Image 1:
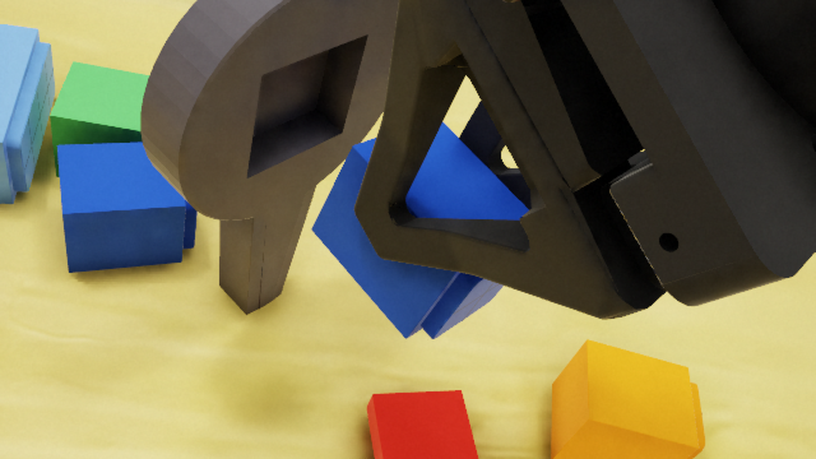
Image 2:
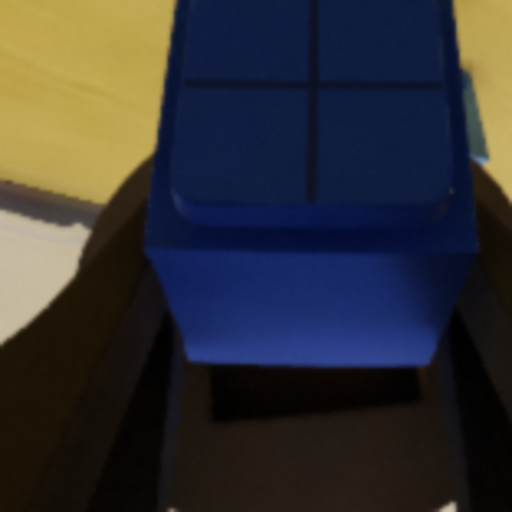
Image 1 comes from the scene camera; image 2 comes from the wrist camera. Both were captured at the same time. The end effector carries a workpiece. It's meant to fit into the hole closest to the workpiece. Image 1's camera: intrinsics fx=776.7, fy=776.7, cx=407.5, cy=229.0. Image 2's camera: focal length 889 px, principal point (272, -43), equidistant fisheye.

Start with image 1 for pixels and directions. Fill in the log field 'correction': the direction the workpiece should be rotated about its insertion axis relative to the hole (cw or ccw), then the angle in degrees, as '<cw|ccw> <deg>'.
ccw 7
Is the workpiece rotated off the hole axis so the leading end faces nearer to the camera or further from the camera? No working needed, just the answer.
nearer
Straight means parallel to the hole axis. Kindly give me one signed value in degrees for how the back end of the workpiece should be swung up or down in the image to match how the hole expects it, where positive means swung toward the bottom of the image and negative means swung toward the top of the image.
-5°
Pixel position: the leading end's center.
(373, 172)
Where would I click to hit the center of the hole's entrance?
(306, 107)
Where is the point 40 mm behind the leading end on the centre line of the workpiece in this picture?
(476, 283)
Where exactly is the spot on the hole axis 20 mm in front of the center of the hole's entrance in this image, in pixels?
(355, 151)
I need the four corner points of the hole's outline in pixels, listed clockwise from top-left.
(261, 75), (368, 34), (342, 132), (246, 179)
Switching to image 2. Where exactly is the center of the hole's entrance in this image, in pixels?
(306, 308)
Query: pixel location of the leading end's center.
(311, 258)
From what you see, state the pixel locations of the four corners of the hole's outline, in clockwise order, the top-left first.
(192, 218), (399, 196), (431, 399), (204, 423)
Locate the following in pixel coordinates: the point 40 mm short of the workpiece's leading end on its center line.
(313, 103)
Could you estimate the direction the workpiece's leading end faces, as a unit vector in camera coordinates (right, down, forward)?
[0.03, 0.68, 0.74]
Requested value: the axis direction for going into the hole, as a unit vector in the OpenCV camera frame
[0.06, 0.60, 0.80]
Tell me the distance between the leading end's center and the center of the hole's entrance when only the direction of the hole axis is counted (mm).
28.2 mm
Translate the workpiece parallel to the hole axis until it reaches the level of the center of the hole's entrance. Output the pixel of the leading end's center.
(314, 308)
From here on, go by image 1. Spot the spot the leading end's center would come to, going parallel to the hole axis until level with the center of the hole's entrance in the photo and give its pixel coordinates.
(303, 108)
